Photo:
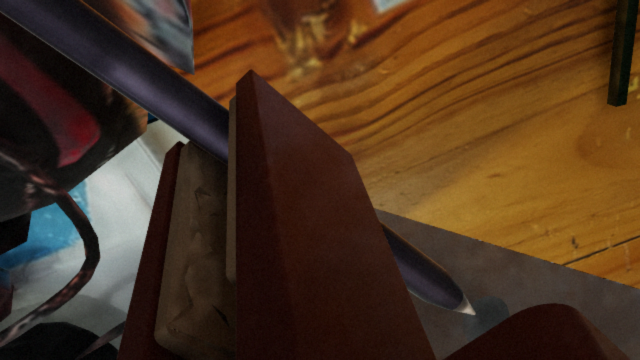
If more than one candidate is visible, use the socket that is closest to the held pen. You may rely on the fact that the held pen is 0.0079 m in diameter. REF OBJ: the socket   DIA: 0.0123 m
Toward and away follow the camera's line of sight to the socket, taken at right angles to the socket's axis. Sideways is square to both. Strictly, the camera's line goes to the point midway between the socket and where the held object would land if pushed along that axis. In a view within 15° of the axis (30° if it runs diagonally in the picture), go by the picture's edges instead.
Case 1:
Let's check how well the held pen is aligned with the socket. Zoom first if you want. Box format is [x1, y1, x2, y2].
[360, 180, 540, 360]
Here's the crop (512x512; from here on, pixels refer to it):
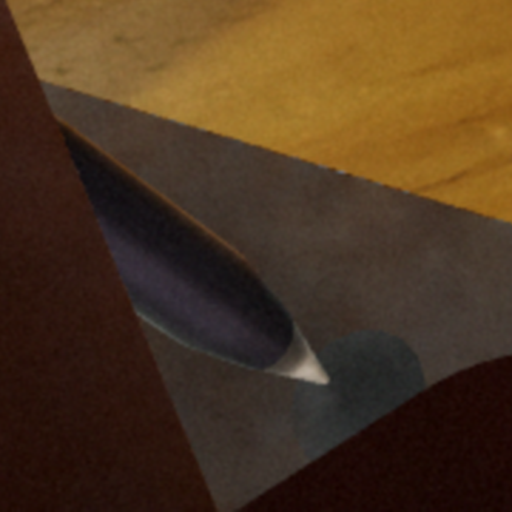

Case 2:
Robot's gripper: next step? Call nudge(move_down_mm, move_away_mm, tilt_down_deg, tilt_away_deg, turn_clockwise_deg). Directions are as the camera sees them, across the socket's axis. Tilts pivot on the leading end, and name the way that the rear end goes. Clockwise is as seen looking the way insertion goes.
nudge(-0.4, 1.8, -2, 4, 0)
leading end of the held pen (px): (324, 379)
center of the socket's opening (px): (355, 398)
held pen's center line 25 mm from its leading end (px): (138, 247)
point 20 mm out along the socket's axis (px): (214, 285)
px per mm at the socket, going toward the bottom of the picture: 12.1
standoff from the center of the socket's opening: 6.3 mm
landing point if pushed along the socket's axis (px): (367, 413)
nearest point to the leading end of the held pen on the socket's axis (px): (313, 364)
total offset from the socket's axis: 1.8 mm
